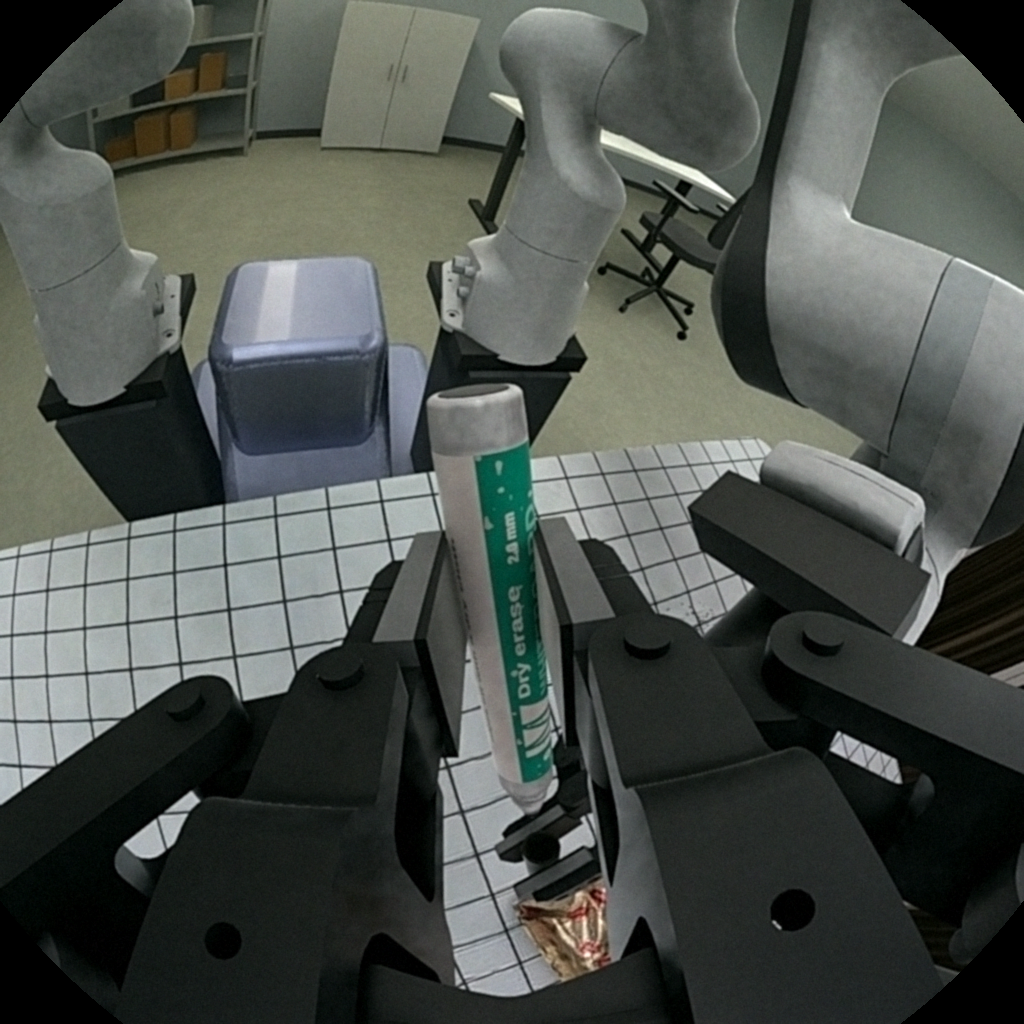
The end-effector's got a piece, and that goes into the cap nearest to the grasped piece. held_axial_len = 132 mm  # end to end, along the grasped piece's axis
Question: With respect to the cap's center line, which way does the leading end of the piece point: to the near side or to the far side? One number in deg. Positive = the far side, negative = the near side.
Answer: -2

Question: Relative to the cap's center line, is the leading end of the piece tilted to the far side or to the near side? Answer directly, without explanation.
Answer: Near side

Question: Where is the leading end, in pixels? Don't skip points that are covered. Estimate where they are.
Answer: (532, 816)

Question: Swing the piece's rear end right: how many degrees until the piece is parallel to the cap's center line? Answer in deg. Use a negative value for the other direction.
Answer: 1

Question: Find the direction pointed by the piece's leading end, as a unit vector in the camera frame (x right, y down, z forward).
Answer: [0.10, 0.90, 0.41]

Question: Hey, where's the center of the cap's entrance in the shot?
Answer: (541, 846)

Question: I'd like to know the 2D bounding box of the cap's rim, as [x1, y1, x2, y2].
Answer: [524, 833, 557, 860]

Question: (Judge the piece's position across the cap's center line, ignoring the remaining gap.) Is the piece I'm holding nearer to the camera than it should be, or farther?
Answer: It's nearer than it should be.

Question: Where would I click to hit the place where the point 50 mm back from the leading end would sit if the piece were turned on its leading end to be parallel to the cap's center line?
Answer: (523, 737)

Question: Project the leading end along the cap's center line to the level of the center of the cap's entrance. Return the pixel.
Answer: (536, 852)

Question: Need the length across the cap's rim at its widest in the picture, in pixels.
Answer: 32 px

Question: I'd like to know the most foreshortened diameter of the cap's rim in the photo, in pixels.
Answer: 27 px
